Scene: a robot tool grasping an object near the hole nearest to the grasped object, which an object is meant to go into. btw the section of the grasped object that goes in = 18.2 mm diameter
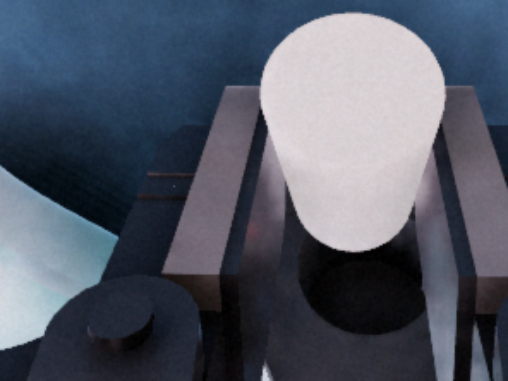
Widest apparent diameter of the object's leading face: 120 px
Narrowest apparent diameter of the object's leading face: 113 px
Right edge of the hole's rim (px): (438, 266)
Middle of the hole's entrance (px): (367, 265)
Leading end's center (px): (353, 194)
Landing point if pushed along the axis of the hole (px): (354, 275)
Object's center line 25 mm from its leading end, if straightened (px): (351, 63)
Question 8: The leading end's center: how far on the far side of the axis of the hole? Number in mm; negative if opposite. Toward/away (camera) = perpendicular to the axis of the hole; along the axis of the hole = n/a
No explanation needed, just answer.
-1.7
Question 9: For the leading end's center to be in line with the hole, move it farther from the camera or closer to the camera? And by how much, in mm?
Farther, 1.7 mm
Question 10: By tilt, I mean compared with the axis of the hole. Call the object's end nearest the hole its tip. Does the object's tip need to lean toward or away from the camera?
It needs to lean toward the camera.
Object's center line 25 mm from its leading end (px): (352, 95)
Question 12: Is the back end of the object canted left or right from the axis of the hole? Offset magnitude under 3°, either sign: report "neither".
neither
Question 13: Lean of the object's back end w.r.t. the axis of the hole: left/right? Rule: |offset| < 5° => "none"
none
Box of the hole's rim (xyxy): [297, 204, 438, 335]
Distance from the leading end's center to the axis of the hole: 2.7 mm
